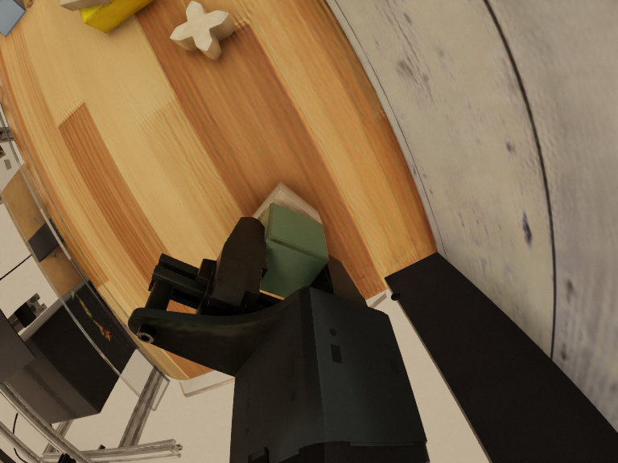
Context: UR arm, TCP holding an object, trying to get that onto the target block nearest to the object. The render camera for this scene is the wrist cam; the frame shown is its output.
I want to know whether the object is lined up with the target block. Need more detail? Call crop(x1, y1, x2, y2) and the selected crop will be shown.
crop(200, 160, 350, 310)
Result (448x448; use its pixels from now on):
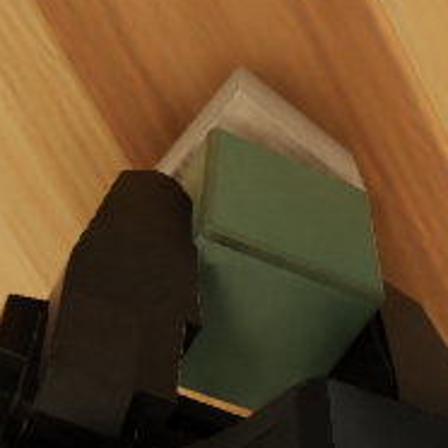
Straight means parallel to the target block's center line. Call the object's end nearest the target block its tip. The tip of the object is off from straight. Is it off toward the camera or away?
toward
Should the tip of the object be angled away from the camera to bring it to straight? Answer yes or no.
yes
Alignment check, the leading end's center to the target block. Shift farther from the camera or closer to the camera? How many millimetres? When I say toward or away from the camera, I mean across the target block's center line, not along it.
0.4 mm closer
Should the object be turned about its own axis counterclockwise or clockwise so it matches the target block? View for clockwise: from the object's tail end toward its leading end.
clockwise
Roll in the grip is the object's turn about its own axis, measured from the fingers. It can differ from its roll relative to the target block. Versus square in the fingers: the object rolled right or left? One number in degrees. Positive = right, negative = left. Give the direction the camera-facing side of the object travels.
-1.8
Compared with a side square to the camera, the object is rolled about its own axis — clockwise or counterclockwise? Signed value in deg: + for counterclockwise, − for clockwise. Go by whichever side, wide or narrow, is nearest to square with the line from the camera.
-25.7
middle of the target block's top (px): [251, 205]
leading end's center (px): [251, 223]
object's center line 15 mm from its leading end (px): [251, 278]
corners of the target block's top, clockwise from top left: [237, 89], [370, 196], [265, 312], [134, 215]
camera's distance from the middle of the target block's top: 16.3 cm
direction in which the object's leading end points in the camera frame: [-0.06, -0.57, 0.82]
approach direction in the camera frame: [-0.07, -0.32, 0.95]
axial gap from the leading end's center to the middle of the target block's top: 8.5 mm
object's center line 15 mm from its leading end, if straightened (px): [251, 254]
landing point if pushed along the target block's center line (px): [252, 207]
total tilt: 16.2°
